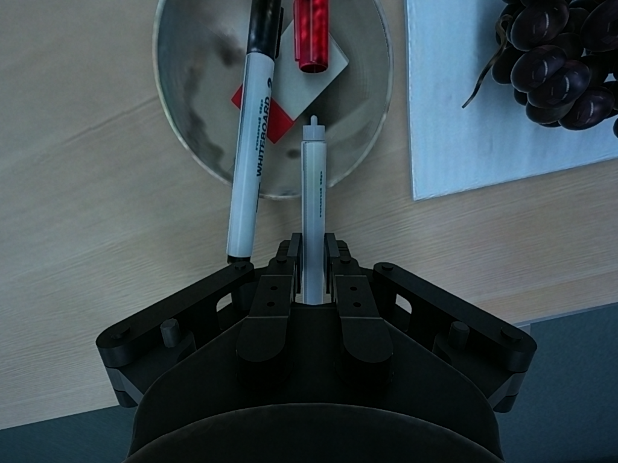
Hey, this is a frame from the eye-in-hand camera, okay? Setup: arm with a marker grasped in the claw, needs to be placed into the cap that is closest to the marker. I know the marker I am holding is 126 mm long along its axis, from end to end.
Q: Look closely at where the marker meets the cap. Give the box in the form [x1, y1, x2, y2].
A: [220, 30, 420, 230]
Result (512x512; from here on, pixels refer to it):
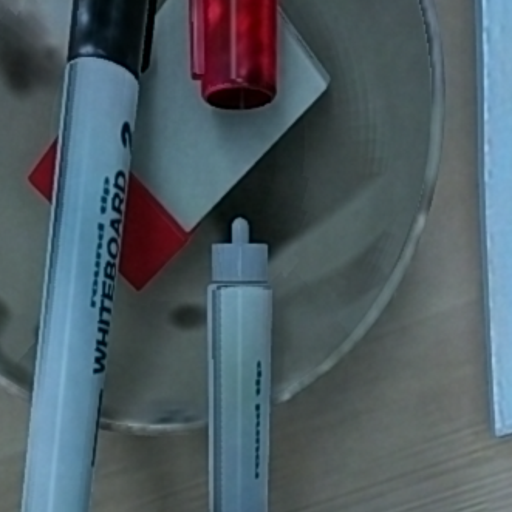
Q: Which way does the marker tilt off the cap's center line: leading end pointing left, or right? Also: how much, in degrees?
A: right, 1 degree
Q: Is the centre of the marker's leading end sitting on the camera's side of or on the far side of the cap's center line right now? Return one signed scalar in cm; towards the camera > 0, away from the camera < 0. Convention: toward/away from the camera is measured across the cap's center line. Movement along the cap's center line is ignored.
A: 0.22
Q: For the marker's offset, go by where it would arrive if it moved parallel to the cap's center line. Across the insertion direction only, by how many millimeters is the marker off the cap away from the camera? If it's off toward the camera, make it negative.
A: -2.2 mm
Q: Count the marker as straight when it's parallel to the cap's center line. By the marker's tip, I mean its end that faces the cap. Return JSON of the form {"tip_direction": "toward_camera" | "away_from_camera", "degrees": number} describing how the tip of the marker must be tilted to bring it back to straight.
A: {"tip_direction": "away_from_camera", "degrees": 4}
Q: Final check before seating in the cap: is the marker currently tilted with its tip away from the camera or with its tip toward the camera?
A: It is tilted with its tip 4° toward the camera.
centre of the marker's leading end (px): x=240, y=218
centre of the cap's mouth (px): x=238, y=99
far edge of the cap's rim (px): x=238, y=110
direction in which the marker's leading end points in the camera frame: [0.00, -0.94, -0.35]
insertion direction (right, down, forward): [-0.01, -0.96, -0.28]
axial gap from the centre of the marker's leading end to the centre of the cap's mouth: 2.17 cm
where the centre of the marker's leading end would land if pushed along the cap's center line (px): x=239, y=95
